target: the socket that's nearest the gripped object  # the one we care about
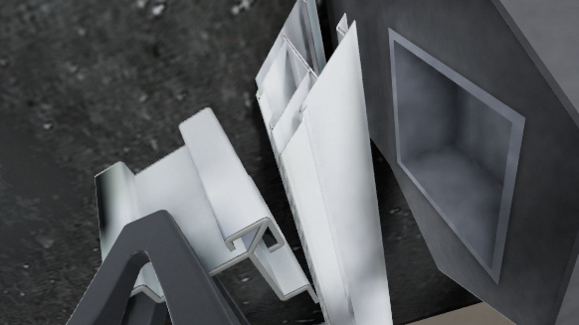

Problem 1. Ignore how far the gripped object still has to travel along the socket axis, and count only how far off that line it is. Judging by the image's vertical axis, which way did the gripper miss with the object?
Up
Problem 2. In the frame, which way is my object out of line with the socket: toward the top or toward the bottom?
top
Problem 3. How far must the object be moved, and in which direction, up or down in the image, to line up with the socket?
1.3 mm down
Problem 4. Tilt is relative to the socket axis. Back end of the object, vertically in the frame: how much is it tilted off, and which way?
11°, down
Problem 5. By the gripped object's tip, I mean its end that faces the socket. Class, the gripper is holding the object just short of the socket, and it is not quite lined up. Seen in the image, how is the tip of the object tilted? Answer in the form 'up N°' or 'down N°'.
up 11°
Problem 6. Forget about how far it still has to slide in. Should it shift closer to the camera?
No
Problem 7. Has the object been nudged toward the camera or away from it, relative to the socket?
Toward it
